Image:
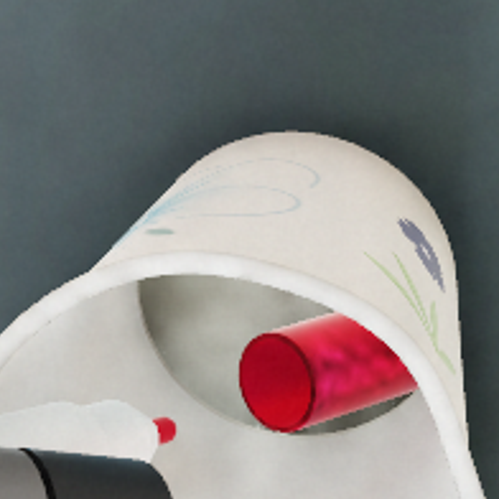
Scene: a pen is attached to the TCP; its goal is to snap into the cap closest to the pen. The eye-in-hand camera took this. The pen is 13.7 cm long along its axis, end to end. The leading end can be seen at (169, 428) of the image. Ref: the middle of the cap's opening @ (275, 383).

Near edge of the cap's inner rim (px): (307, 372)
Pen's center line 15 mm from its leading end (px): (107, 444)
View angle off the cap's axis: 43 degrees
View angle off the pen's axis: 36 degrees
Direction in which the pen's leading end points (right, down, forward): [0.51, -0.15, 0.85]
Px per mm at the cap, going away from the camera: 4.8
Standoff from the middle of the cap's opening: 23.1 mm
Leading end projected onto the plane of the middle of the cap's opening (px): (273, 394)
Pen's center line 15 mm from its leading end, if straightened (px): (94, 452)
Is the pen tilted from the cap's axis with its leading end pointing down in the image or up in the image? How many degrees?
Down, 2 degrees
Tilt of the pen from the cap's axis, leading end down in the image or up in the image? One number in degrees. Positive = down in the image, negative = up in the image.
+2
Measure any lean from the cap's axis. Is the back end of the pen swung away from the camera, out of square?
No
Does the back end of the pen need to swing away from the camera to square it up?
Yes
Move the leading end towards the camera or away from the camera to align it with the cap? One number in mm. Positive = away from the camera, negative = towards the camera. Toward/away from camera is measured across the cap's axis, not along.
-1.1
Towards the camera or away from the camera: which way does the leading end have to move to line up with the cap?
Towards
